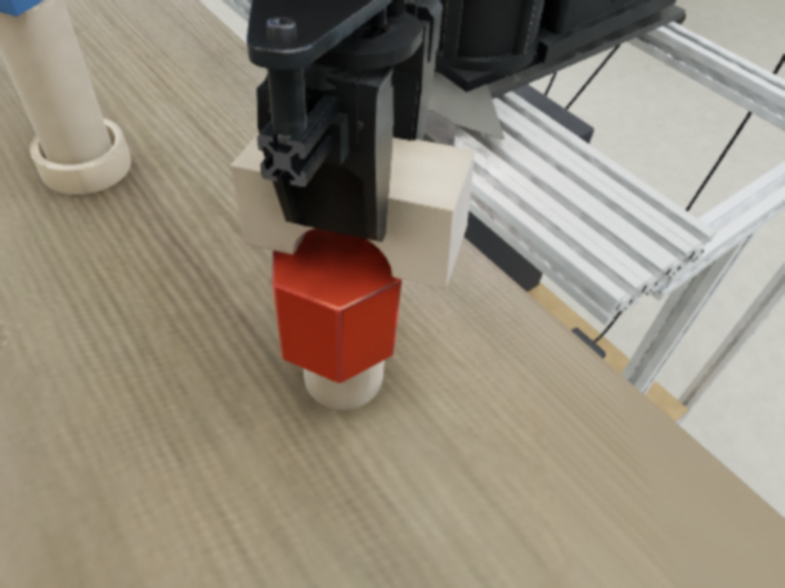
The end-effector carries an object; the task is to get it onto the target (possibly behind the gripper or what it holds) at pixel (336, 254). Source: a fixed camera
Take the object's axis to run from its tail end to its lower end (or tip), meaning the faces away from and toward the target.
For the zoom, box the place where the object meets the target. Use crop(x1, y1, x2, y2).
crop(100, 110, 460, 470)
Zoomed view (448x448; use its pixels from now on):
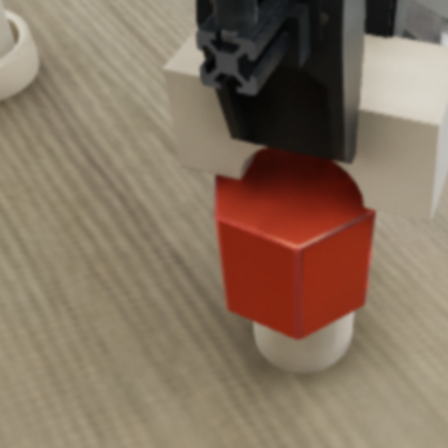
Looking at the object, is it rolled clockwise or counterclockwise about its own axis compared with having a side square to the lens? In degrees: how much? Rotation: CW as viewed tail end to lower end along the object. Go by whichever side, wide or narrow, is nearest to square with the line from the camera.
18° clockwise
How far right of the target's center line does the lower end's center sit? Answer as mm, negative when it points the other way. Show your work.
Lower end at (320, 156), target at (294, 179)
Gap along the axis ≈ 3.2 mm
Pushed straight on, it lands at (320, 165)
Its miss has a component of 25.7 px right
Scale that way ≈ 4.01 px/mm
Offset = 25.7 / 4.01 = 6.4 mm
=> 6.4
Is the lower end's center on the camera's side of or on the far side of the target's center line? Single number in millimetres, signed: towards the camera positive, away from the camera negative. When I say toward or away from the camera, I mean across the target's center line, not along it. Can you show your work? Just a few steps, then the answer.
Lower end at (320, 156), target at (294, 179)
Gap along the axis ≈ 3.2 mm
Pushed straight on, it lands at (320, 165)
Its miss has a component of 13.9 px away from the camera
Scale that way ≈ 2.89 px/mm
Offset = 13.9 / 2.89 = 4.8 mm
=> -4.8
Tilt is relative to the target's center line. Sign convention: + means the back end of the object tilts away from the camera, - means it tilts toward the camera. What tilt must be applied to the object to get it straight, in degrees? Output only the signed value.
-5
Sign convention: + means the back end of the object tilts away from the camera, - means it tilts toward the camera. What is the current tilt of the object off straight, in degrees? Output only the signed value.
+5
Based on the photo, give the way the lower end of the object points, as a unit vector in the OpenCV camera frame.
[-0.04, 0.70, 0.71]
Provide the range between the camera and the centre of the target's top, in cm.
20.1 cm
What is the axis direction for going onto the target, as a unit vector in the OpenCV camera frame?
[-0.06, 0.64, 0.77]
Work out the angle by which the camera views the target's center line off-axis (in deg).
43
